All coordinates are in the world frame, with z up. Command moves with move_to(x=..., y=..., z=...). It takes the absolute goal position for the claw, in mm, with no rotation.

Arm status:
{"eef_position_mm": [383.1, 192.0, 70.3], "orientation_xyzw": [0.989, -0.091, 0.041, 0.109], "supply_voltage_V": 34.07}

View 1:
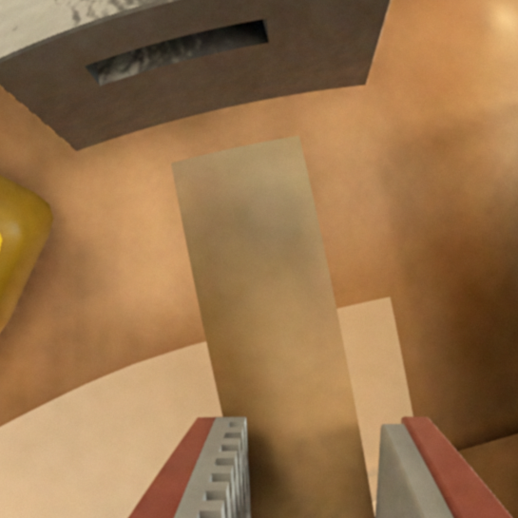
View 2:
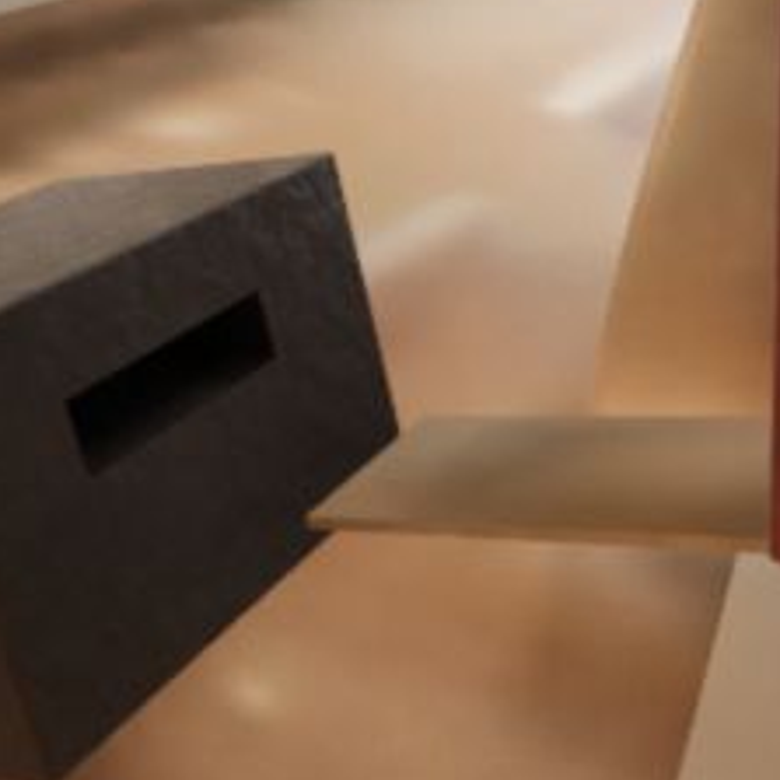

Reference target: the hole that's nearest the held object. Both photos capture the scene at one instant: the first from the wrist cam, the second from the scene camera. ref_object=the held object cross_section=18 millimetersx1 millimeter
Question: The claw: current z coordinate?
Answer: 70.3
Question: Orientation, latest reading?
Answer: [0.989, -0.091, 0.041, 0.109]
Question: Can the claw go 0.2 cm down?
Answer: move_to(x=383.1, y=192.0, z=68.3)
